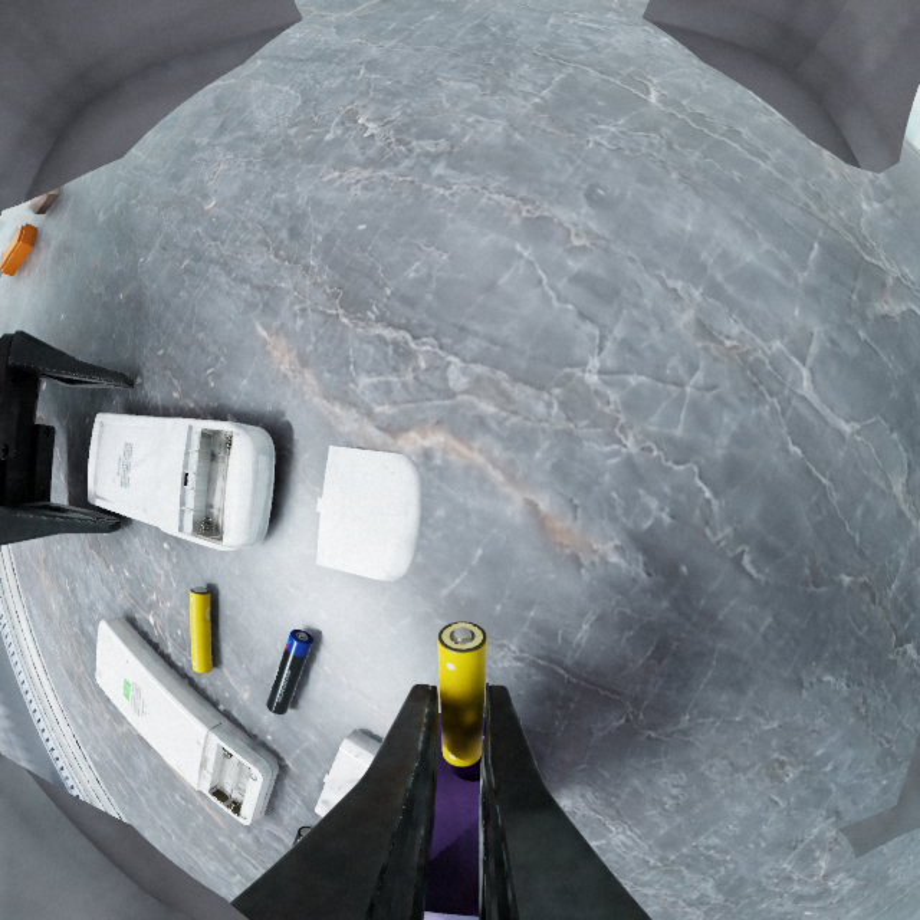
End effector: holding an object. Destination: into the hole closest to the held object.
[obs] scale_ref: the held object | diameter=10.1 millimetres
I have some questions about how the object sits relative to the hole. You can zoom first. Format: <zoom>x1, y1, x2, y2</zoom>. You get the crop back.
<zoom>410, 650, 560, 800</zoom>
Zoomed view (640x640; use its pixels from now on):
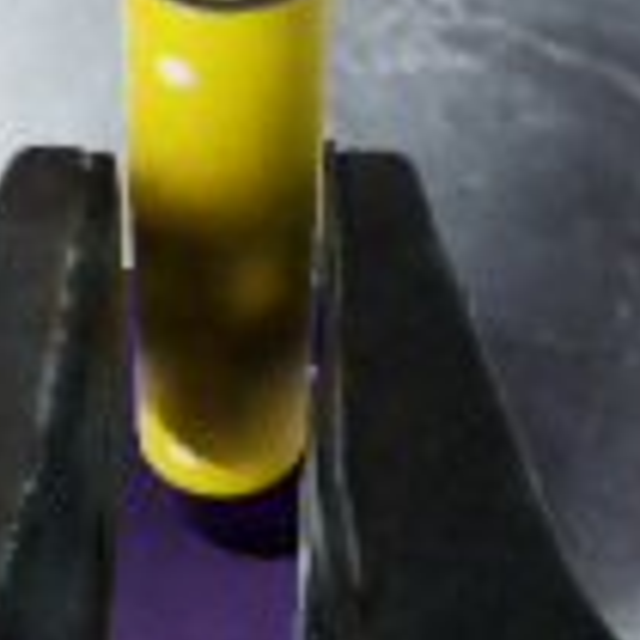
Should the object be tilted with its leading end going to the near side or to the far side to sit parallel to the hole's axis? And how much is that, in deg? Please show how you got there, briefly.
Leading end at (222, 441)
30 mm back along its center line: (223, 120)
If it were straight, that would be at (214, 168)
The difference has a component of 50.8 px to the far side
At about 15.05 px/mm, that's 50.8 / 15.05 = 3.4 mm
Its back end leans asin(3.4 / 30) = 7° that way, so its leading end points to the near side
Answer: 7° to the far side
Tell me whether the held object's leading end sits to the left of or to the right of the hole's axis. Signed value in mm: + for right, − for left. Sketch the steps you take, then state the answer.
Leading end at (222, 441), hole at (276, 457)
Gap along the axis ≈ 3.1 mm
Pushed straight in, it lands at (223, 463)
Its miss has a component of 53.4 px left
Scale that way ≈ 16.06 px/mm
Offset = 53.4 / 16.06 = 3.3 mm
Answer: -3.3
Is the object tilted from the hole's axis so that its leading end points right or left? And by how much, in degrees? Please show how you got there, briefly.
Leading end at (222, 441)
30 mm back along its center line: (223, 120)
If it were straight, that would be at (214, 168)
The difference has a component of 8.0 px right
At about 19.71 px/mm, that's 8.0 / 19.71 = 0.4 mm
Its back end leans asin(0.4 / 30) = 1° that way, so its leading end points left
Answer: 1° left
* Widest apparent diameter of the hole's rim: 240 px
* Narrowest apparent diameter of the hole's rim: 196 px
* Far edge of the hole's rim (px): (274, 361)
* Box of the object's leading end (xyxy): [140, 380, 304, 506]
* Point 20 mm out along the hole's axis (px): (279, 296)
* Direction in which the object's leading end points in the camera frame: [0.00, 0.95, 0.31]
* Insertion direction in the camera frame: [0.02, 0.91, 0.41]
